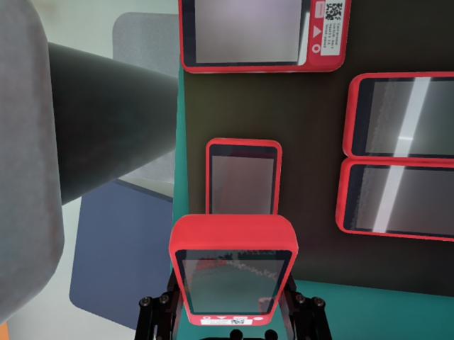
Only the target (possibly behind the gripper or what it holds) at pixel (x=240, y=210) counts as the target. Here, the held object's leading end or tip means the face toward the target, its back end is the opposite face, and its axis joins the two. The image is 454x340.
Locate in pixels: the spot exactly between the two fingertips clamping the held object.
(230, 276)
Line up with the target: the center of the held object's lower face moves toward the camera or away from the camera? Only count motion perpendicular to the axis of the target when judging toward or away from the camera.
Toward
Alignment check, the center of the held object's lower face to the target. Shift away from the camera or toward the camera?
Toward
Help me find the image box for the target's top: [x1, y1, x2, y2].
[205, 139, 282, 275]
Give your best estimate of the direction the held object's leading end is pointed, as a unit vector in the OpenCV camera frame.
[0.00, -0.69, 0.72]
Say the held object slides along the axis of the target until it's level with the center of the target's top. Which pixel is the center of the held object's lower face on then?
(240, 226)
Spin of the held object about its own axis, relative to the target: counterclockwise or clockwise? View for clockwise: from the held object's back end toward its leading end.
Clockwise
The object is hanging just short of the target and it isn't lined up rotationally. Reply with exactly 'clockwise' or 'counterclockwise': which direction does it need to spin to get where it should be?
counterclockwise
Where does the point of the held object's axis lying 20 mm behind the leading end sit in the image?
(231, 294)
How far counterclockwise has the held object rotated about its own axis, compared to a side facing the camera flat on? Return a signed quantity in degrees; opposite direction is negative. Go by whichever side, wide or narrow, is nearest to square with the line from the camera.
-2
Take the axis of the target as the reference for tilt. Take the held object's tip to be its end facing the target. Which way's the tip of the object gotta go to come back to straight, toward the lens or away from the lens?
Away
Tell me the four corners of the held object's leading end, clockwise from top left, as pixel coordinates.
(178, 211), (287, 212), (263, 296), (195, 296)
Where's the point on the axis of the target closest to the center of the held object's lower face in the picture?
(231, 244)
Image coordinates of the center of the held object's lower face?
(230, 263)
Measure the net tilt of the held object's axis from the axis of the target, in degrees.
30°
